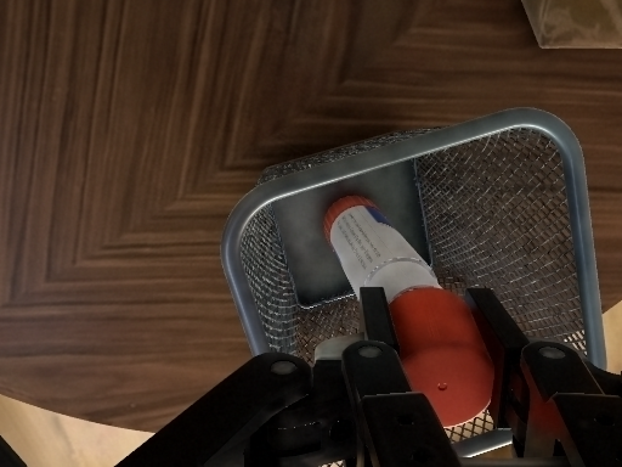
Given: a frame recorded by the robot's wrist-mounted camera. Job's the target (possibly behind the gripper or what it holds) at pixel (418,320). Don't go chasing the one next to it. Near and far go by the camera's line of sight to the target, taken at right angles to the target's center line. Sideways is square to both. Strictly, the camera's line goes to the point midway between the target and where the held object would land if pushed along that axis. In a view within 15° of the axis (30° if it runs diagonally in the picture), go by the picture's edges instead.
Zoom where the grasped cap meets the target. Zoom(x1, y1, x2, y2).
zoom(330, 220, 520, 410)
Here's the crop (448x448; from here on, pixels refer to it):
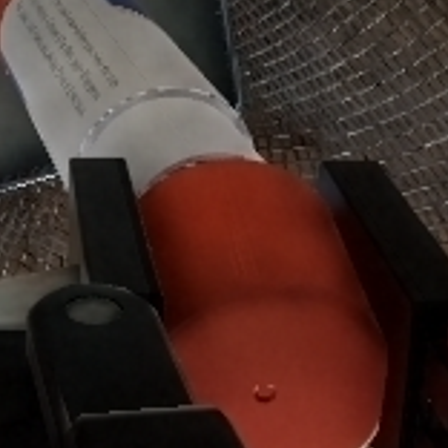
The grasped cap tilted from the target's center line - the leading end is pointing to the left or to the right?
Right
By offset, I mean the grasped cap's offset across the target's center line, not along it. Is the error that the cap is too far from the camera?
No
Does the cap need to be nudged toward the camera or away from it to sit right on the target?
Away from it
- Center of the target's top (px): (208, 237)
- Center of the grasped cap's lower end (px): (225, 256)
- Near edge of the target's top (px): (161, 170)
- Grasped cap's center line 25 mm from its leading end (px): (264, 389)
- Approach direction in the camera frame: [-0.14, -0.31, 0.94]
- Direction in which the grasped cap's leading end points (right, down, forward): [0.02, -0.39, 0.92]
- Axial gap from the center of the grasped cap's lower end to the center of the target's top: 7.8 mm
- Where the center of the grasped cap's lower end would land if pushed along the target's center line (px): (205, 227)
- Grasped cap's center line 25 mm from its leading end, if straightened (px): (304, 369)
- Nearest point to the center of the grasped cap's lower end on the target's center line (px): (228, 267)
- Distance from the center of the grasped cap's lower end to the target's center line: 1.6 mm
